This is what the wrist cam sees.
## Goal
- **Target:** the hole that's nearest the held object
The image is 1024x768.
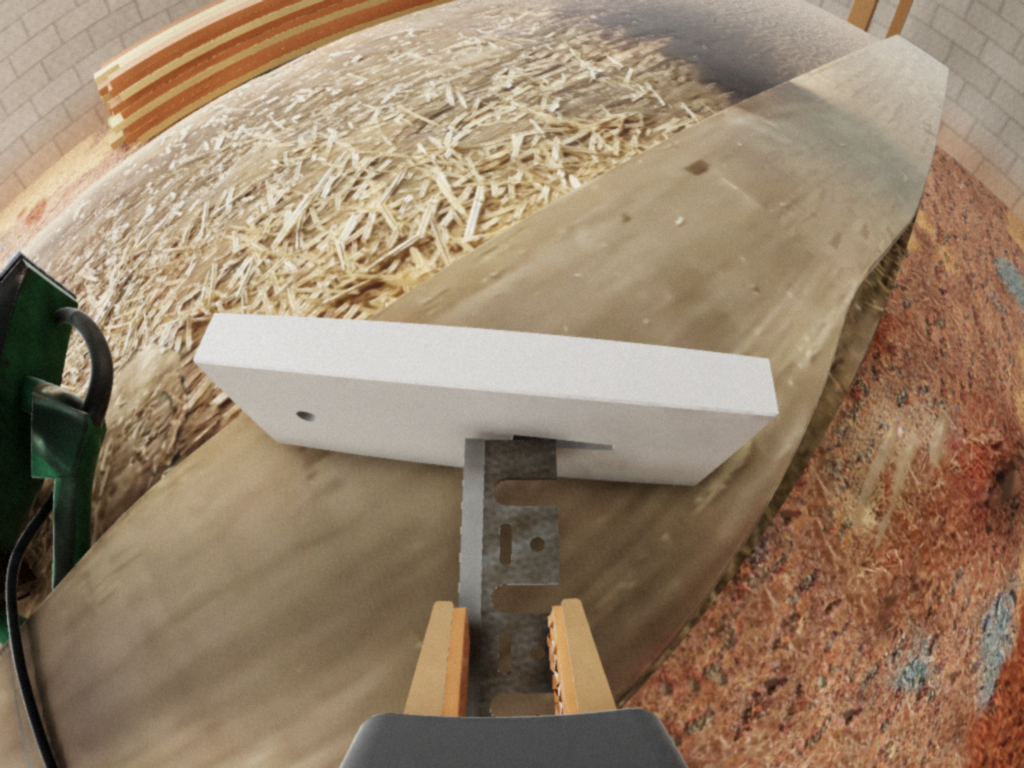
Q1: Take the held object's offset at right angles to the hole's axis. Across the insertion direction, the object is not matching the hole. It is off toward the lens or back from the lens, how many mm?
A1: Toward the lens, 6.0 mm.
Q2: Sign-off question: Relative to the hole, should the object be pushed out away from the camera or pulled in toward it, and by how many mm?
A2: Out away from the camera, 6.0 mm
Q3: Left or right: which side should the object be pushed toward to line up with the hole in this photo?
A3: right
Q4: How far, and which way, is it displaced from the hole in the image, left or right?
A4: 14.6 mm left
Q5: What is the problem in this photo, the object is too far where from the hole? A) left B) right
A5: A
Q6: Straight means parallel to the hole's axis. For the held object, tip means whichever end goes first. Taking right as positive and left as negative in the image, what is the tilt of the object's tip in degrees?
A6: -5°
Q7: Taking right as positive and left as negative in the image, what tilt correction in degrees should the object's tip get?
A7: 5°
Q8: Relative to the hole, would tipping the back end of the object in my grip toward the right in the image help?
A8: No
